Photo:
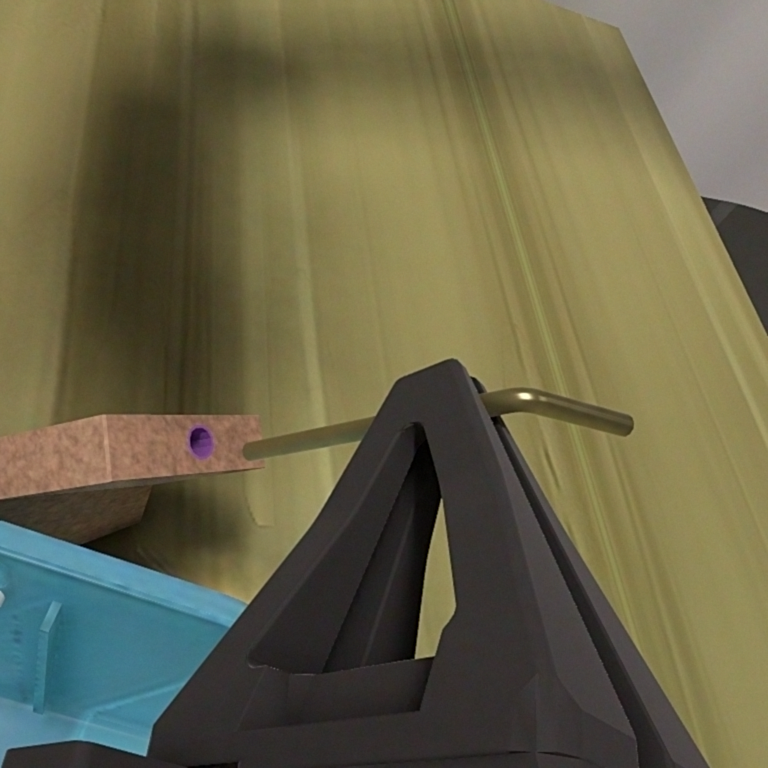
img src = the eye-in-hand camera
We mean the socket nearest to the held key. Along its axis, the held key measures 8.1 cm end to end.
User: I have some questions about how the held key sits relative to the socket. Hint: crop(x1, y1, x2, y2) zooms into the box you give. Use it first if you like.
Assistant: crop(150, 360, 360, 570)
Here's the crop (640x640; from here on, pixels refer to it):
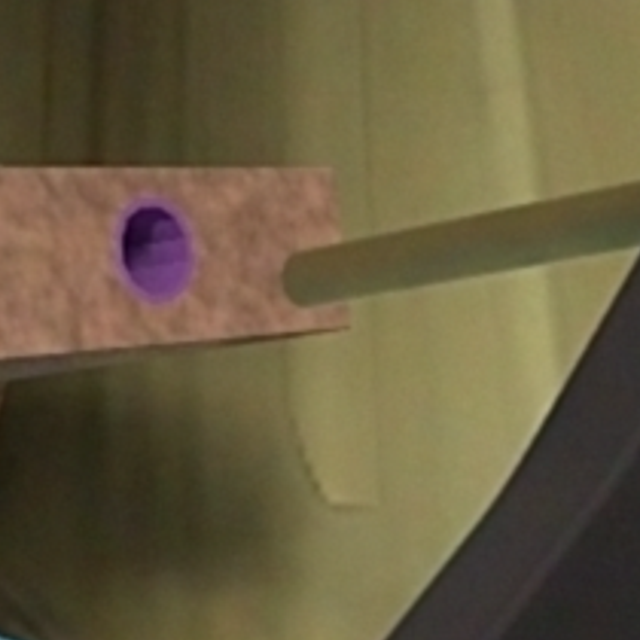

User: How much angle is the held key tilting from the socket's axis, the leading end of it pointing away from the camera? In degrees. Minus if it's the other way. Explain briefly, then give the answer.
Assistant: If it were straight, the held key would be seen about 50° from end-on
It's seen about 43° from end-on
Its rear end leans 50 - 43 = 7° closer to the camera, so its leading end points farther from the camera
Answer: 7

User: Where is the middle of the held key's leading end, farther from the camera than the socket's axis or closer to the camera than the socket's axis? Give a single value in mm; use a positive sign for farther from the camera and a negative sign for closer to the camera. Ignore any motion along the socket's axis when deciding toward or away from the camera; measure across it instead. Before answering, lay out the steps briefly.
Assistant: Leading end at [303, 279], socket at [154, 250]
Gap along the axis ≈ 13.9 mm
Pushed straight in, it lands at [166, 302]
Its miss has a component of 3.5 px farther from the camera
Scale that way ≈ 9.03 px/mm
Offset = 3.5 / 9.03 = 0.4 mm
Answer: 0.4

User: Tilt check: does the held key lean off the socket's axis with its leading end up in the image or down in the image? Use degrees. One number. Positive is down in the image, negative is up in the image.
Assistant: 1

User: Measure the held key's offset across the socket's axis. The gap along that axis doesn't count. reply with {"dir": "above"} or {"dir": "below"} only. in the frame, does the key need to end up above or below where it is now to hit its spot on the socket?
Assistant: {"dir": "above"}

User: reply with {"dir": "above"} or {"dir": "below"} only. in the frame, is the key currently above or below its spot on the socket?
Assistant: {"dir": "below"}

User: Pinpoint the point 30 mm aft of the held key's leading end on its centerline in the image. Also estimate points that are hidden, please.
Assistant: [604, 221]

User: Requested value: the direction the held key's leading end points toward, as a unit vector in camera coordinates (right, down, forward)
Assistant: [-0.78, 0.18, 0.60]

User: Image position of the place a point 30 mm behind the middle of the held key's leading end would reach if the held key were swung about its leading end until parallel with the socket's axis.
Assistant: [638, 225]
